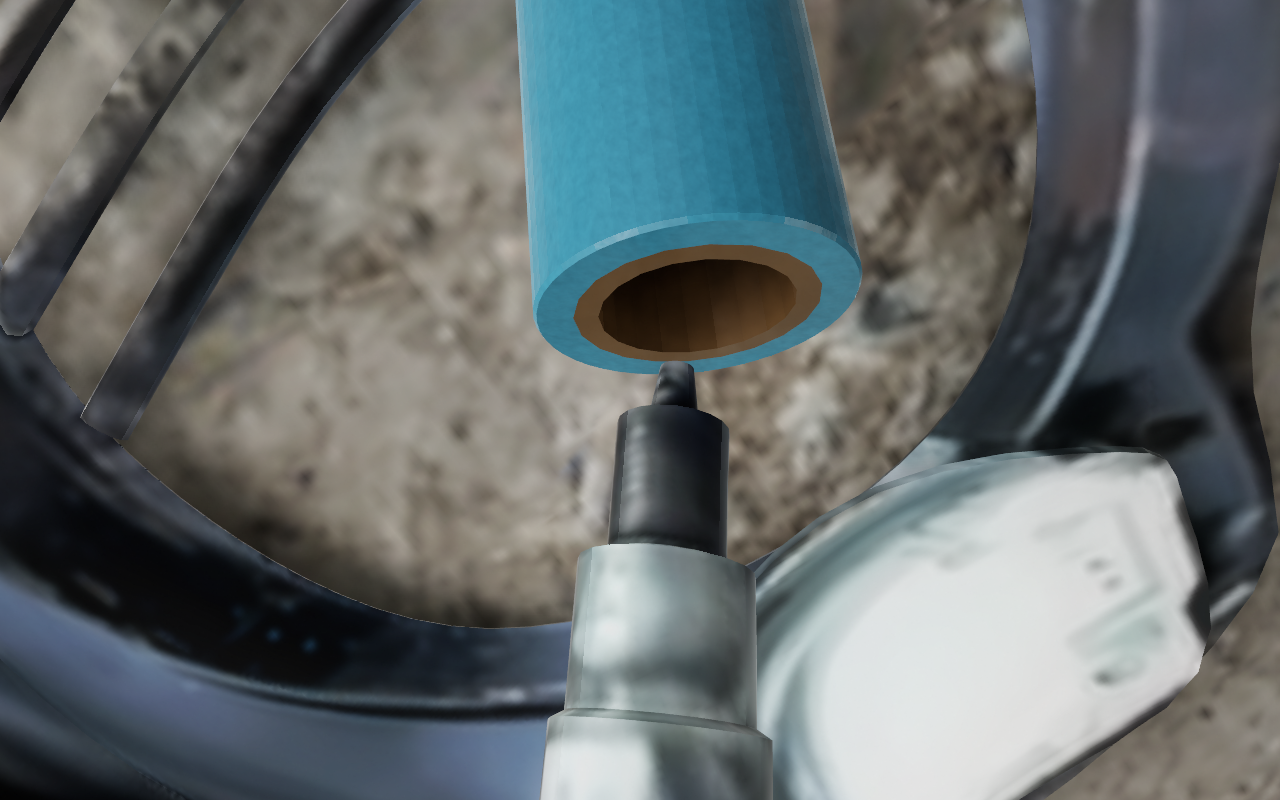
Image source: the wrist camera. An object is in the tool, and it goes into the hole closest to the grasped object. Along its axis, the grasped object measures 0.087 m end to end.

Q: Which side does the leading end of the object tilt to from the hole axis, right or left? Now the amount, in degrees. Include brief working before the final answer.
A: Leading end at (676, 368)
30 mm back along its center line: (665, 633)
If it were straight, that would be at (709, 635)
The difference has a component of 42.8 px left
At about 9.85 px/mm, that's 42.8 / 9.85 = 4.3 mm
Its rear end leans asin(4.3 / 30) = 8° that way, so its leading end points right
Final answer: 8° right

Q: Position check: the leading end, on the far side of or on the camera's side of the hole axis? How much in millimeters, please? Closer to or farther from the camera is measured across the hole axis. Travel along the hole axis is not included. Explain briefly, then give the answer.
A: Leading end at (676, 368), hole at (697, 310)
Gap along the axis ≈ 5.5 mm
Pushed straight in, it lands at (671, 325)
Its miss has a component of 11.0 px away from the camera
Scale that way ≈ 3.82 px/mm
Offset = 11.0 / 3.82 = 2.9 mm
Final answer: 2.9 mm to the far side

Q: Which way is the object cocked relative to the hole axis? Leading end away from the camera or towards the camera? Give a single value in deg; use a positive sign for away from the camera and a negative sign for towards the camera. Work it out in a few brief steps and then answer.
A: If it were straight, the object would be seen about 67° from end-on
It's seen about 62° from end-on
Its rear end leans 67 - 62 = 5° towards the camera, so its leading end points away from the camera
Final answer: 5

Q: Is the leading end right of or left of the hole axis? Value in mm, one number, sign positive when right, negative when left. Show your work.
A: Leading end at (676, 368), hole at (697, 310)
Gap along the axis ≈ 5.5 mm
Pushed straight in, it lands at (671, 325)
Its miss has a component of 27.3 px left
Scale that way ≈ 8.63 px/mm
Offset = 27.3 / 8.63 = 3.2 mm
Final answer: -3.2
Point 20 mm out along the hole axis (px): (720, 478)
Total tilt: 10°
